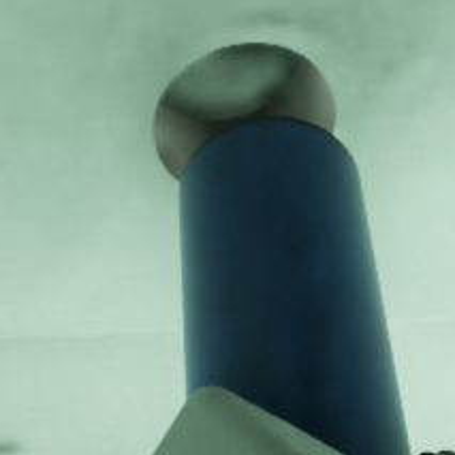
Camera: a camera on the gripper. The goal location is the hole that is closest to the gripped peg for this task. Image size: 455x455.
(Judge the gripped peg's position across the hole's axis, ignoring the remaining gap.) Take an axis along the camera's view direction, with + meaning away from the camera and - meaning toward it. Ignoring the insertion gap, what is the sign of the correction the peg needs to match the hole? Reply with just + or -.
-

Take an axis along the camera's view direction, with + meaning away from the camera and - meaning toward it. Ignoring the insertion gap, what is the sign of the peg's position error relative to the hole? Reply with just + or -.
+

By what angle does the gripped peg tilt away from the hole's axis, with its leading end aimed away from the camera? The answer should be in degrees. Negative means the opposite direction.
4

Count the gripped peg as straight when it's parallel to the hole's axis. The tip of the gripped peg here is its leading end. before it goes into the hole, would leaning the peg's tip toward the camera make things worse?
no

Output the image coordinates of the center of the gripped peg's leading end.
[270, 191]

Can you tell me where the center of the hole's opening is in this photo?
[245, 123]

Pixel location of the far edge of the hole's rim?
[269, 193]

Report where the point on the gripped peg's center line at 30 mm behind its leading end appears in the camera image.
[294, 411]

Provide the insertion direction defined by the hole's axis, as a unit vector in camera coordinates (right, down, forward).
[-0.27, -0.58, 0.77]

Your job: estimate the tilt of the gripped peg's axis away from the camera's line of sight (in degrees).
33°

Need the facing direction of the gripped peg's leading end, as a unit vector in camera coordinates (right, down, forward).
[-0.14, -0.56, 0.82]

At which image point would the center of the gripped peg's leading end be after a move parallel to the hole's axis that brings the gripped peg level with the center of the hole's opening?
[249, 129]

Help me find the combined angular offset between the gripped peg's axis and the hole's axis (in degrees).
8°
